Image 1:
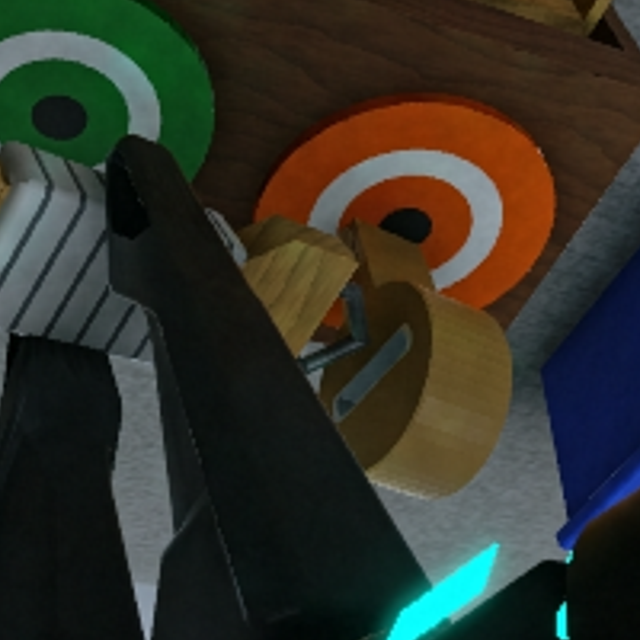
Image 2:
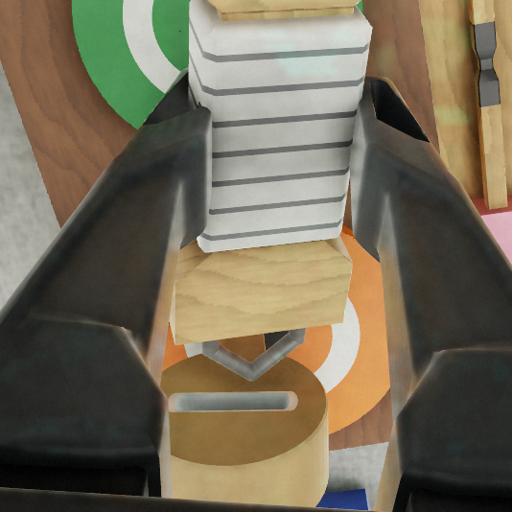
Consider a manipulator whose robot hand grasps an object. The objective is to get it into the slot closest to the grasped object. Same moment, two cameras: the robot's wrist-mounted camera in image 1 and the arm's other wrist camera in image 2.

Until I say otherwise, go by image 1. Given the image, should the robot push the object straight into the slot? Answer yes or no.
No. Tilt the object's rear end 3 degrees up in the image and 13 degrees away from the camera, pivoting on its leading end. Roll it 16 degrees clockwise, as seen from its rear end. Move the object 5.2 mm down in the image and 0.8 mm toward the camera. Then guide it straight in.
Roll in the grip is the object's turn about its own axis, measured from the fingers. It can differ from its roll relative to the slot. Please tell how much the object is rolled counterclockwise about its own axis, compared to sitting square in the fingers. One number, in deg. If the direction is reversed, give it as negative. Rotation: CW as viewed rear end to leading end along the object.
16
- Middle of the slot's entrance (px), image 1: (370, 374)
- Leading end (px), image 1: (367, 341)
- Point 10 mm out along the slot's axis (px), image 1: (322, 357)
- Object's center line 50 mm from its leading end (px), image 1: (128, 271)
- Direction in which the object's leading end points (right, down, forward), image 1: [0.74, 0.30, 0.60]
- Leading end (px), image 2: (251, 378)
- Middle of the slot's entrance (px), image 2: (232, 401)
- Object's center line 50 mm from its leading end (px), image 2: (268, 156)
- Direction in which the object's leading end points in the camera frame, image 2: [-0.07, 0.77, 0.63]
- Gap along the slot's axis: 2.3 mm
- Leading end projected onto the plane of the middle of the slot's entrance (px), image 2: (251, 388)
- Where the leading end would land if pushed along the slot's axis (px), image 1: (378, 345)
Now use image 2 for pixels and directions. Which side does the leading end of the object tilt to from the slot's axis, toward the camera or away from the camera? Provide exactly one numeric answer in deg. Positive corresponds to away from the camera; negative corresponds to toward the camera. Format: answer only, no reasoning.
13
